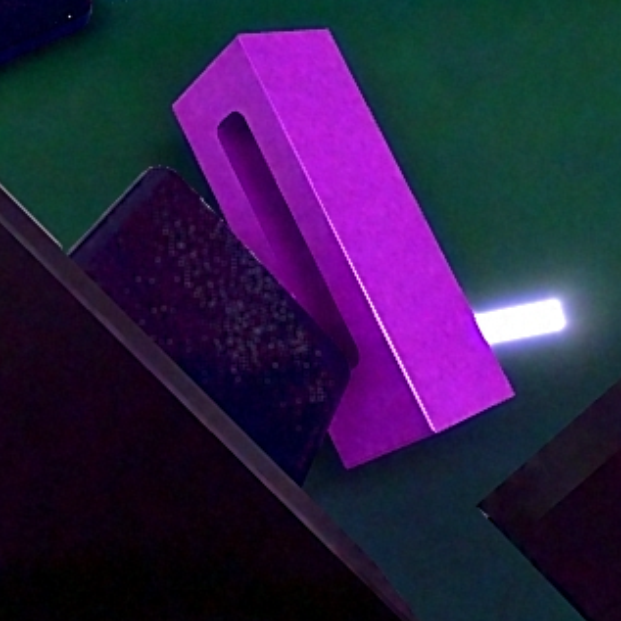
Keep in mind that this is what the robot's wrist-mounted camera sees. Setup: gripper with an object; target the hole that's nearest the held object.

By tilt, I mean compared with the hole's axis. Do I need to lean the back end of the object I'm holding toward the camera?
No.

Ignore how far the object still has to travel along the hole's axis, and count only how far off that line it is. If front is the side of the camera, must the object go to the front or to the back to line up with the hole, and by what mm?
To the back, 3.5 mm.

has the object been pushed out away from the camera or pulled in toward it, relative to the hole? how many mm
pulled in toward the camera, 3.5 mm

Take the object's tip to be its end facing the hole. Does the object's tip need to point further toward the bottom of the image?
Yes

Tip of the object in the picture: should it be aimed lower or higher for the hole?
lower

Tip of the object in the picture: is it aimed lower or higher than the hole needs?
higher

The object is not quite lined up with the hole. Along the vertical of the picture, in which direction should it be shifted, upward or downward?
Upward

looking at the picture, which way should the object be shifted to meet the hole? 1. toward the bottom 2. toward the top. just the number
2
